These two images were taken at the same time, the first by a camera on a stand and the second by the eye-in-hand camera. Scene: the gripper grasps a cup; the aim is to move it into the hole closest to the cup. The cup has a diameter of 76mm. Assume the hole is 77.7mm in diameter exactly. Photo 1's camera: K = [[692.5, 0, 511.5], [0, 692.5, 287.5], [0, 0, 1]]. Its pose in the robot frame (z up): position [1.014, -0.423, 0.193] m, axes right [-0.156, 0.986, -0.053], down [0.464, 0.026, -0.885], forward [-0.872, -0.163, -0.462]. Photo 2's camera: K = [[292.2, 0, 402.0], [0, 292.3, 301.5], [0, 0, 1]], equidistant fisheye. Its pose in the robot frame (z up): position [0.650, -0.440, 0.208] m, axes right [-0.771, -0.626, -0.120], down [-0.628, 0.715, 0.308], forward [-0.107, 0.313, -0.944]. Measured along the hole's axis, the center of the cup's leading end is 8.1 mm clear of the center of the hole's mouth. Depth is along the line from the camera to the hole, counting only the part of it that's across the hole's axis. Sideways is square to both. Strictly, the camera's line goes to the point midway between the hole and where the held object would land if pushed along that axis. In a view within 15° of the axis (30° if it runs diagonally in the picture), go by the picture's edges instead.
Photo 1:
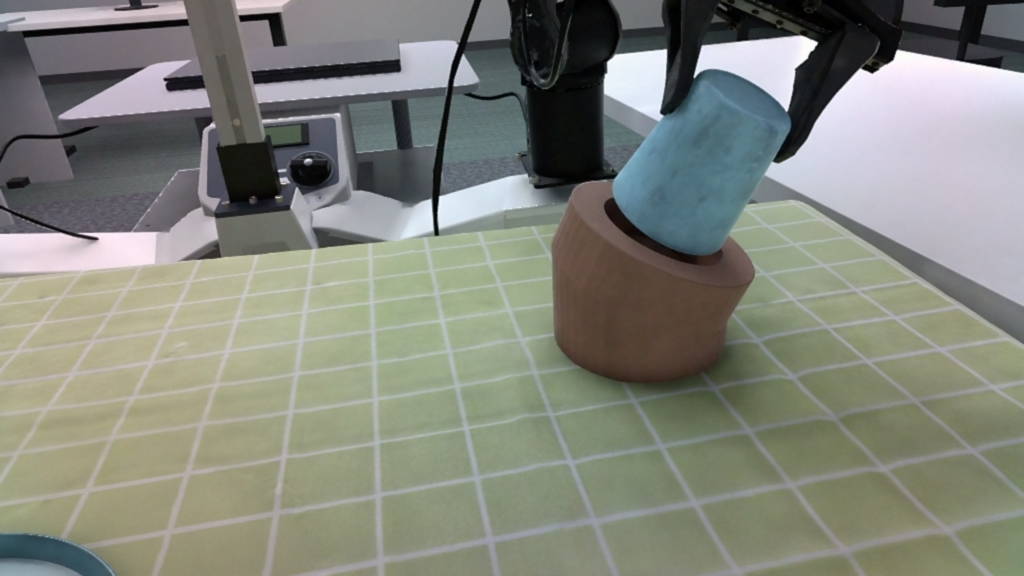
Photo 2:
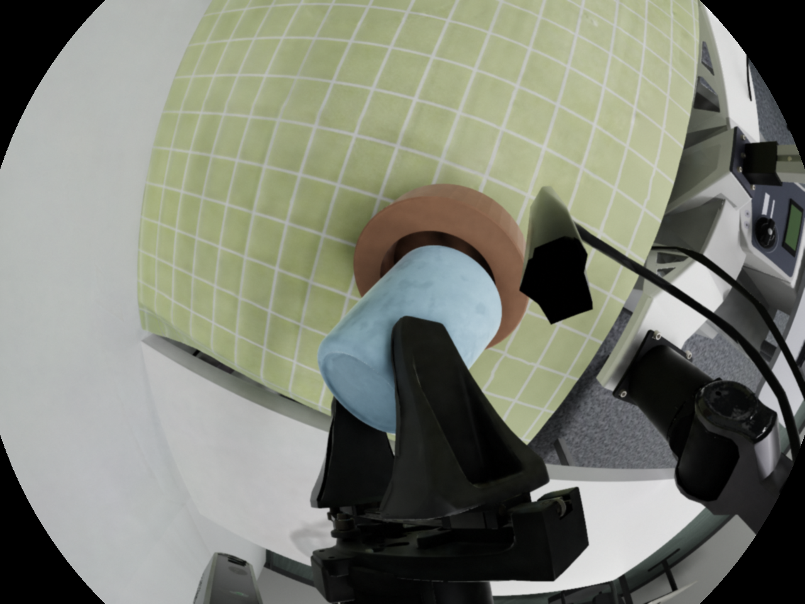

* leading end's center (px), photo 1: [668, 211]
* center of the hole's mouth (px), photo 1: [663, 229]
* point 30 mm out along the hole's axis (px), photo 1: [686, 185]
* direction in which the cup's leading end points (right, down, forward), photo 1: [-0.37, 0.68, 0.64]
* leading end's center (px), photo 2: [443, 303]
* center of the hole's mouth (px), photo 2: [435, 287]
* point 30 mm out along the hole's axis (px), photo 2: [421, 315]
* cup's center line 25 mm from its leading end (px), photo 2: [424, 324]
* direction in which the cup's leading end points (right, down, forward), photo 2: [0.53, -0.48, 0.70]
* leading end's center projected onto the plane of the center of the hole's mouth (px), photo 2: [446, 295]
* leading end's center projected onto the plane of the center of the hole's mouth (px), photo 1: [662, 223]
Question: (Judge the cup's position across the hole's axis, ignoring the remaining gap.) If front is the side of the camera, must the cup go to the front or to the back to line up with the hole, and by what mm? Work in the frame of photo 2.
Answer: To the front, 2.1 mm.
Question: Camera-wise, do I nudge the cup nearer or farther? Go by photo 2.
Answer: nearer
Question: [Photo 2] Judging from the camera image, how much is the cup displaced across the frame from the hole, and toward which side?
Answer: 8.5 mm toward the right
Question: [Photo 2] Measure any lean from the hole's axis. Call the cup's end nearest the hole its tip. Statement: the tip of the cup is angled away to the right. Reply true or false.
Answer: true
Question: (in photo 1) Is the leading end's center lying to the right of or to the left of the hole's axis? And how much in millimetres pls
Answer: 2.4 mm left
